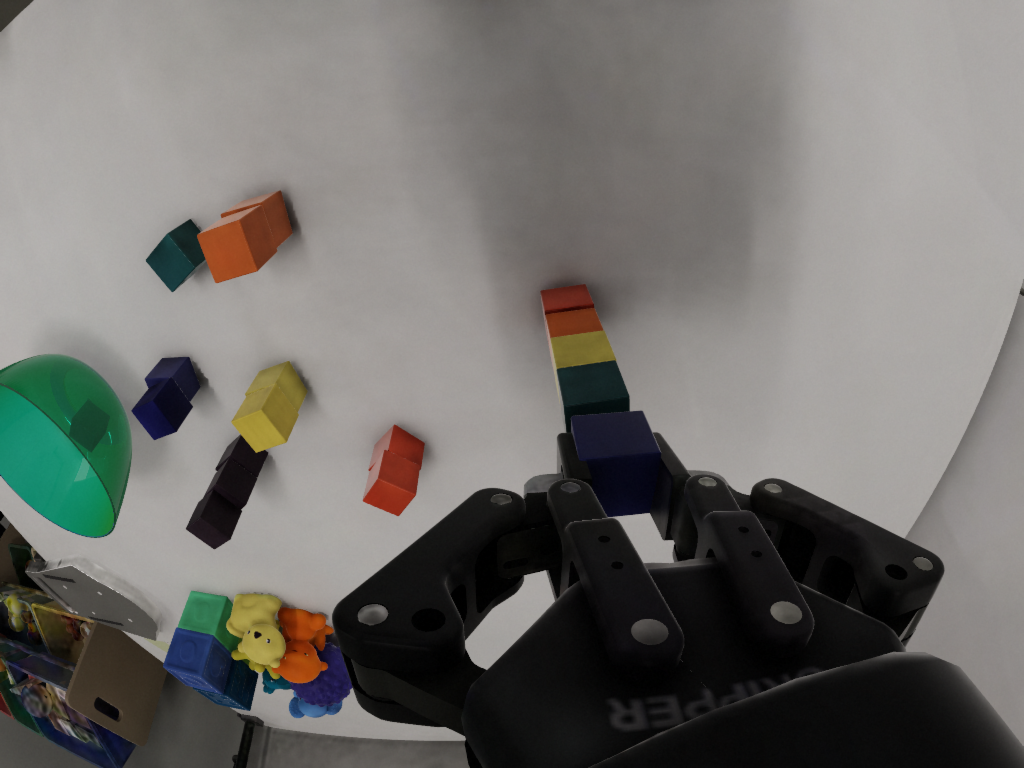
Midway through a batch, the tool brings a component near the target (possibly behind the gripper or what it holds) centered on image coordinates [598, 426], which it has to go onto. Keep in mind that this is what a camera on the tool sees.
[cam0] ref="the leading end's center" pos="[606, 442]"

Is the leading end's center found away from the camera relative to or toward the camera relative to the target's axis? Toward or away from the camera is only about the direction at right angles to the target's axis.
Toward
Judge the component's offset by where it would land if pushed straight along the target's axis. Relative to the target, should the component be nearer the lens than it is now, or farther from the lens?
Farther
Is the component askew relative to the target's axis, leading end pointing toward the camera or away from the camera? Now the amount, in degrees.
Away, 8 deg
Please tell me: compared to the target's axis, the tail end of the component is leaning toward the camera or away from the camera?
Toward
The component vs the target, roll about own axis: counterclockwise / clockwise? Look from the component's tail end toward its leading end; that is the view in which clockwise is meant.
Clockwise
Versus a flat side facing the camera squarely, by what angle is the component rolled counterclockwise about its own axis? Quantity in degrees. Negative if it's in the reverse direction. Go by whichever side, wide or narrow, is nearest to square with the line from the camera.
-14
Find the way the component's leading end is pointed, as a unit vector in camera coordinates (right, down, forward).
[0.00, -0.47, 0.88]
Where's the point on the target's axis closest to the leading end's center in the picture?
[605, 453]
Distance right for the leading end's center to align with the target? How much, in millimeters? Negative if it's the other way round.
-1.4
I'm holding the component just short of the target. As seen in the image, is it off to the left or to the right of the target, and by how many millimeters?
To the right, 1.4 mm
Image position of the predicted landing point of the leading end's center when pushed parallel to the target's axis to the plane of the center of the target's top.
[599, 415]
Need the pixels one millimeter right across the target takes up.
2.6
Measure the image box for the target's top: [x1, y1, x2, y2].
[563, 395, 630, 455]
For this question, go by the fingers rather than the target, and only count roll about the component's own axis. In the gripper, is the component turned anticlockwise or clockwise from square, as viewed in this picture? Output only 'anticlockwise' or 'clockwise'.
anticlockwise
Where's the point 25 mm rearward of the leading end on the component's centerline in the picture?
[619, 487]
